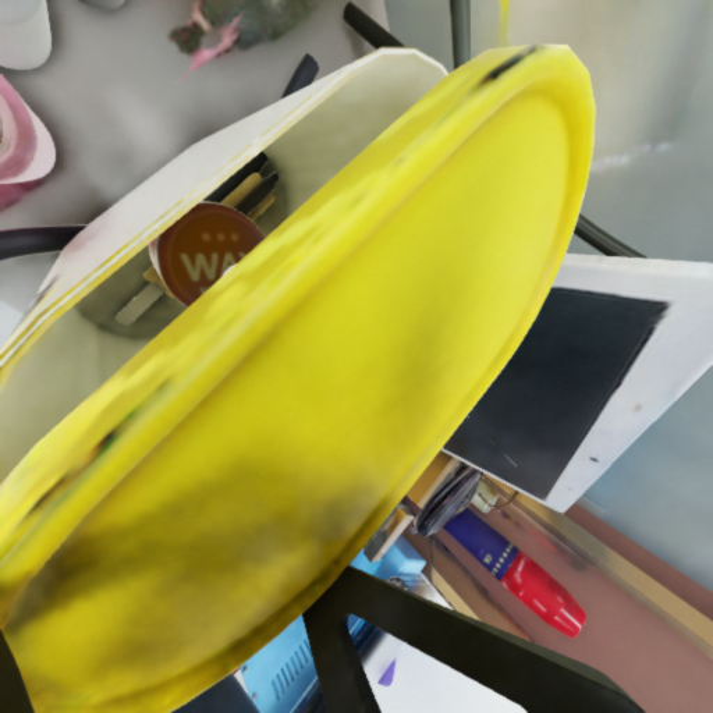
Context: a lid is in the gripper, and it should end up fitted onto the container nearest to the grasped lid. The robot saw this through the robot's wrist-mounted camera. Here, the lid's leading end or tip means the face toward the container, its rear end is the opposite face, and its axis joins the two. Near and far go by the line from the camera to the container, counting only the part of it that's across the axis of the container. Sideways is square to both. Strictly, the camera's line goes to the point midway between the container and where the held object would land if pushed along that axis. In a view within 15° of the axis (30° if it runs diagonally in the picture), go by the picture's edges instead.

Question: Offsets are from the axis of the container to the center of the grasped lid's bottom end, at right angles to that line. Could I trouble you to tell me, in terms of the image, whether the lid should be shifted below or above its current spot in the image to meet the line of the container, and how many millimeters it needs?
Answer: Above, 6 mm
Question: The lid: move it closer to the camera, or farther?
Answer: Closer
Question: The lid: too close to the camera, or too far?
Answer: Too far
